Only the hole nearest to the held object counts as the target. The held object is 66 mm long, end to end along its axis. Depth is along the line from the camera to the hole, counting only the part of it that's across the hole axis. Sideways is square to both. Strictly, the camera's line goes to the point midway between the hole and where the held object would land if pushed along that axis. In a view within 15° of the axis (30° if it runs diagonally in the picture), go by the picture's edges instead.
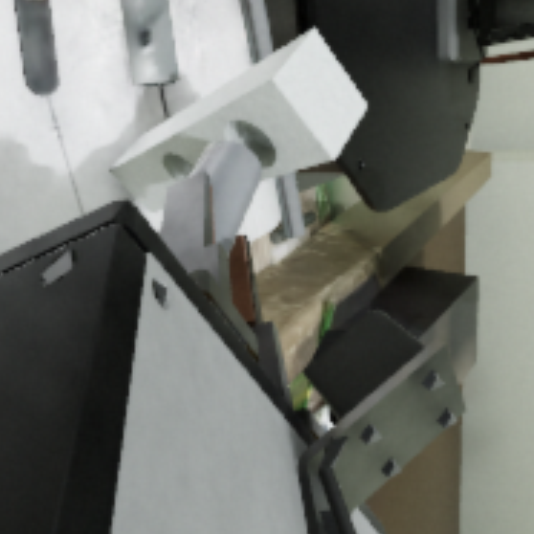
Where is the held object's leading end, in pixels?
(232, 165)
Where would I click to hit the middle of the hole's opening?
(249, 145)
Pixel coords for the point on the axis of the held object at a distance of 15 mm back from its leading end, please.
(222, 187)
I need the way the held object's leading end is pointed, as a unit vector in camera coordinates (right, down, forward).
[0.30, -0.71, 0.64]
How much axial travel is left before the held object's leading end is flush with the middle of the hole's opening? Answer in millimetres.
18 mm
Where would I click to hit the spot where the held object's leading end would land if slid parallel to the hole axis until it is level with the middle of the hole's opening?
(252, 140)
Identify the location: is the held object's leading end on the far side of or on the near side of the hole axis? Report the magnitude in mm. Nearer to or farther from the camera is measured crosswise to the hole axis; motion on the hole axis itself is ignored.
Can't tell exactly from this view: somewhere between 6 mm to the near side and 4 mm to the far side. A closer look or another angle would help.
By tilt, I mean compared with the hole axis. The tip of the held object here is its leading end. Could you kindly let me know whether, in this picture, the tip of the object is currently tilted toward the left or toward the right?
The tip is tilted toward the left.
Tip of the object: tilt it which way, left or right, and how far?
8° to the right
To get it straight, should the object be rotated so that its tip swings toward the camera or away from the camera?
Toward the camera
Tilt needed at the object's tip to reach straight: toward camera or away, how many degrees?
Toward, 13°
